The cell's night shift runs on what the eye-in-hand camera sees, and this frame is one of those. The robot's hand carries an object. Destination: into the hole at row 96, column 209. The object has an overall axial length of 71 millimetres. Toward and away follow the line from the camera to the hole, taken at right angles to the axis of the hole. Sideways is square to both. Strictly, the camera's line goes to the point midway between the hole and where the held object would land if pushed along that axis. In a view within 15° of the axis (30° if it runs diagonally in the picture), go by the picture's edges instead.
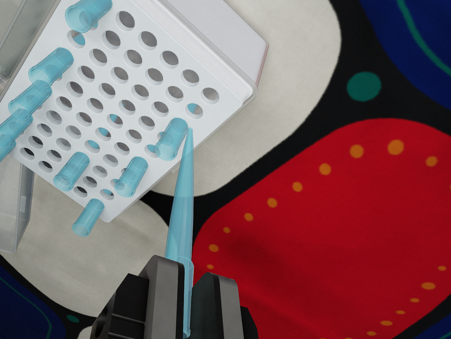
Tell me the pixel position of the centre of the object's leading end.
(190, 129)

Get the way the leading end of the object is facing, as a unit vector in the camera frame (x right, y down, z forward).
[0.01, -0.74, 0.67]

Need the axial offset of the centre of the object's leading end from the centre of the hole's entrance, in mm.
31 mm

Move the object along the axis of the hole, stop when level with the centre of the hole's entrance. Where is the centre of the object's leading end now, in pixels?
(211, 85)

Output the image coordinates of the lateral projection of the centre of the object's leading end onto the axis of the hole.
(188, 140)

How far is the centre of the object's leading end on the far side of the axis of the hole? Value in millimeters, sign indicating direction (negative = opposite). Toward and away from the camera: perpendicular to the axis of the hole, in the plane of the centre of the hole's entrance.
-5

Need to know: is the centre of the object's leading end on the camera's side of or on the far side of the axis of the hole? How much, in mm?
Camera's side, 5 mm

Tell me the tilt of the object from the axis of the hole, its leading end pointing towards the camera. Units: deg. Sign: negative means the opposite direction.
4

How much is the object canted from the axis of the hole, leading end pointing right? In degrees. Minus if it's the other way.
-14

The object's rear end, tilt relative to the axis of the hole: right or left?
Right
